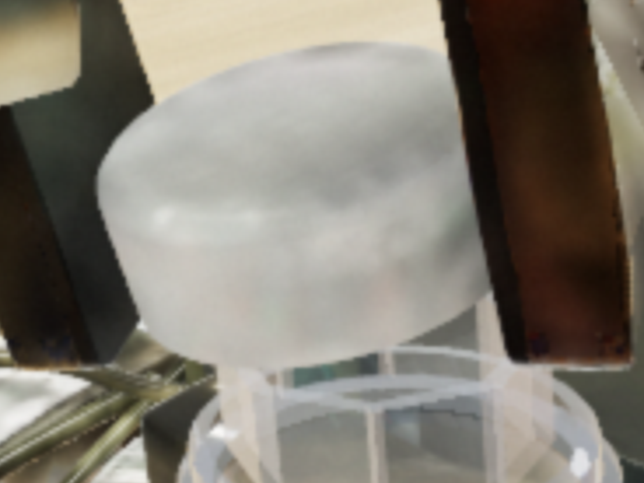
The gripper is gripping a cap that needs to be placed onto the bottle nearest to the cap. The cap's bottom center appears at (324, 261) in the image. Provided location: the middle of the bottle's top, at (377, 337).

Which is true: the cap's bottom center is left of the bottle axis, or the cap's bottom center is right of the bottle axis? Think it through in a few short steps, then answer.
Bottom at (324, 261), bottle at (377, 337)
Gap along the axis ≈ 4.8 mm
Pushed straight on, it lands at (330, 323)
Its miss has a component of 45.9 px left
Scale that way ≈ 15.13 px/mm
Offset = 45.9 / 15.13 = 3.0 mm
Answer: left

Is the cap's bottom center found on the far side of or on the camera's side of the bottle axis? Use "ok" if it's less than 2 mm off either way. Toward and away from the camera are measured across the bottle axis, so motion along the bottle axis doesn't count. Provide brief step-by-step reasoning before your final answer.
Bottom at (324, 261), bottle at (377, 337)
Gap along the axis ≈ 4.8 mm
Pushed straight on, it lands at (330, 323)
Its miss has a component of 17.2 px away from the camera
Scale that way ≈ 6.38 px/mm
Offset = 17.2 / 6.38 = 2.7 mm
Answer: far side

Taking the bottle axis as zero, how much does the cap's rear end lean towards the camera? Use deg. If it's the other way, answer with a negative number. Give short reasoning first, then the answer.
Bottom at (324, 261)
10 mm back along its center line: (290, 135)
If it were straight, that would be at (312, 127)
The difference has a component of 4.2 px towards the camera
At about 5.21 px/mm, that's 4.2 / 5.21 = 0.8 mm
Its rear end leans asin(0.8 / 10) = 5° that way, so its bottom points away from the camera
Answer: 5
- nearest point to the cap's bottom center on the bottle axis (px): (372, 274)
